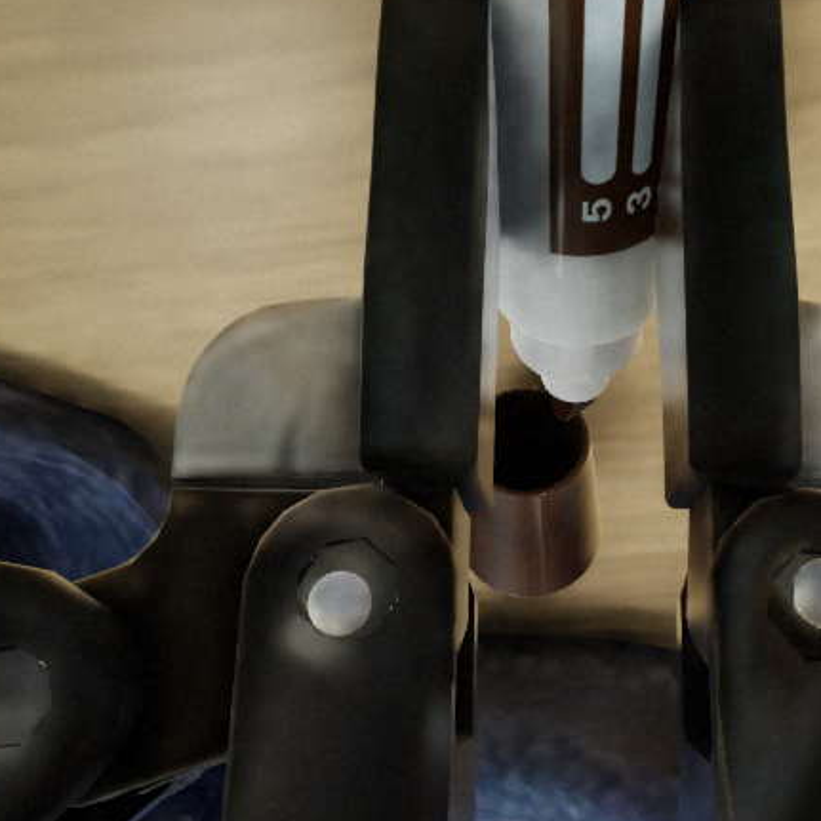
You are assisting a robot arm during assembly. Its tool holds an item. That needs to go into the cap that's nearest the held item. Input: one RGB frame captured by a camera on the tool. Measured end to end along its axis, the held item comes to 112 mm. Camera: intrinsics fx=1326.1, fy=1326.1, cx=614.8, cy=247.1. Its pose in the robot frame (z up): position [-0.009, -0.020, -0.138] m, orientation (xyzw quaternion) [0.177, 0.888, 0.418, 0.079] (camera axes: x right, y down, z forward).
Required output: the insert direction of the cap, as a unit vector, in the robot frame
[0.41, 0.91, 0.00]

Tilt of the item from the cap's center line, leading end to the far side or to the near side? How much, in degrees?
near side, 3 degrees

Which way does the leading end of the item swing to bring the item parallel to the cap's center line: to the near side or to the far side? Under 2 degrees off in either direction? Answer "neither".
far side

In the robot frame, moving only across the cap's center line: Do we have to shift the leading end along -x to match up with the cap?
no

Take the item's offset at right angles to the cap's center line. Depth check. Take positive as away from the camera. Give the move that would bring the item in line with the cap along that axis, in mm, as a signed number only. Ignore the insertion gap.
+10.8

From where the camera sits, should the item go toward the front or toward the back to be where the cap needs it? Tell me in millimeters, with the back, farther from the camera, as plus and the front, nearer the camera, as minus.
+10.8 mm

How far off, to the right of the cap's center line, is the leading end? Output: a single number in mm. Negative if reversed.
5.7

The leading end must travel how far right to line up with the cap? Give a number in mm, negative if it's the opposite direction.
-5.7

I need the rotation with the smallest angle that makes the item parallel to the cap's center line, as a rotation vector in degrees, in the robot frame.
[-3, 1, 0]
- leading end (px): [577, 412]
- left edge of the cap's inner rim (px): [467, 440]

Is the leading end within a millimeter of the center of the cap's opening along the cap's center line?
no
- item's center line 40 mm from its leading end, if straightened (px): [580, 134]
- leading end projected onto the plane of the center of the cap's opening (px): [576, 518]
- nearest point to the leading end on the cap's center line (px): [521, 328]
